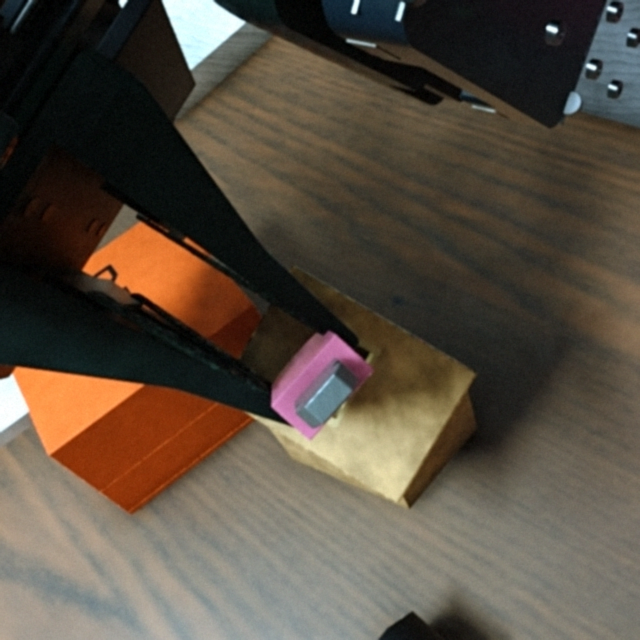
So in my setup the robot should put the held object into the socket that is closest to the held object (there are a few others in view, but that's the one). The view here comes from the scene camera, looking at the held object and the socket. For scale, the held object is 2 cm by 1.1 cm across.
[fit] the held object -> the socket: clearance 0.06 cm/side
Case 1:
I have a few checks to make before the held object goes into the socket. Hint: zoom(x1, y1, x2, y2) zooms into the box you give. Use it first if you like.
zoom(200, 220, 420, 440)
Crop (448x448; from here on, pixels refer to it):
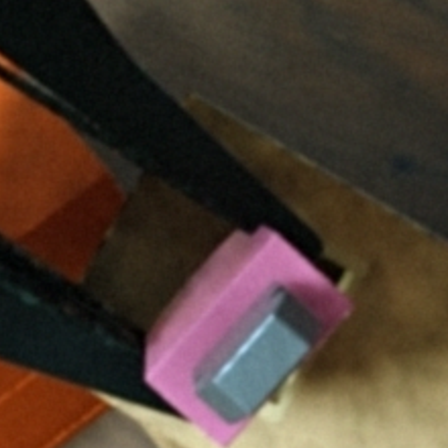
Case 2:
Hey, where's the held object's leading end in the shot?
[228, 299]
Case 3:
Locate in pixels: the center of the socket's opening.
[277, 318]
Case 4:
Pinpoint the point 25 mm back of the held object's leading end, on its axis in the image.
[239, 321]
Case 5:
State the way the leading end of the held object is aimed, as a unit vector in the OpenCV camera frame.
[-0.06, -0.03, 1.00]
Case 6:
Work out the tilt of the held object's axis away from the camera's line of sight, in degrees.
7
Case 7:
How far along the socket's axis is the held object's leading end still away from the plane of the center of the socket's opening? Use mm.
Can't tell exactly from nearly end-on: roughly 0 to 13 mm. A side view would help.
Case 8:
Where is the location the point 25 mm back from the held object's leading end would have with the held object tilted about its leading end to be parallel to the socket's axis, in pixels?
[213, 320]
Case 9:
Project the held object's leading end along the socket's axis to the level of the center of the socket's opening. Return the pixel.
[232, 293]
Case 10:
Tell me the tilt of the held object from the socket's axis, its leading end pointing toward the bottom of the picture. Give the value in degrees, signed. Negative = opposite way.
0
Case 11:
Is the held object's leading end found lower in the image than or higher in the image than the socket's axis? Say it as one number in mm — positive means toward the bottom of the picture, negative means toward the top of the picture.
-3
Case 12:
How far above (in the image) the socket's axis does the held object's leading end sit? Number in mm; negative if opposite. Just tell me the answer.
+3
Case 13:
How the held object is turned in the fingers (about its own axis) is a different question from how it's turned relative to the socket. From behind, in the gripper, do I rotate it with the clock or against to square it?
against
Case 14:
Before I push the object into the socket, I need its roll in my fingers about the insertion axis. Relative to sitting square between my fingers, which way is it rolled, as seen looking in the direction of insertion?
Clockwise
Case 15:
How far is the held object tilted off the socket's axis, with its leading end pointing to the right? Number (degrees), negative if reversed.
-7
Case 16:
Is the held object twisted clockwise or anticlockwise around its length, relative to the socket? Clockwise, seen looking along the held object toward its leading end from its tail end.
clockwise
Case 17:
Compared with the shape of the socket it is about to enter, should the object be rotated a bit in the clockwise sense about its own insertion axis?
No
